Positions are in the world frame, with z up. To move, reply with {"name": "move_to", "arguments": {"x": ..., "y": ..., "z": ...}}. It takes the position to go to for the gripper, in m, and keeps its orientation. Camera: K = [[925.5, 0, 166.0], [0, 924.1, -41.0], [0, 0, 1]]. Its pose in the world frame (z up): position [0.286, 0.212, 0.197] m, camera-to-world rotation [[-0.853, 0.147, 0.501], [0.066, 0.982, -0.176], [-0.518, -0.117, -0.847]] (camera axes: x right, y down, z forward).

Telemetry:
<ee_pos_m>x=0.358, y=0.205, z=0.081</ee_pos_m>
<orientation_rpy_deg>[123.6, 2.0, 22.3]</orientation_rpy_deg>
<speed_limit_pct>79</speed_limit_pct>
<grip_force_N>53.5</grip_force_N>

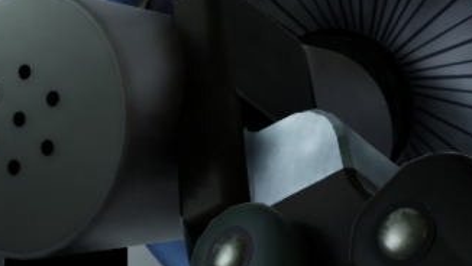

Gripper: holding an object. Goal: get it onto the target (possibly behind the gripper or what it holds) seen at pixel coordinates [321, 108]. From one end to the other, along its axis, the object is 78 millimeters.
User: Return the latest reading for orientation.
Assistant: [123.6, 2.0, 22.3]
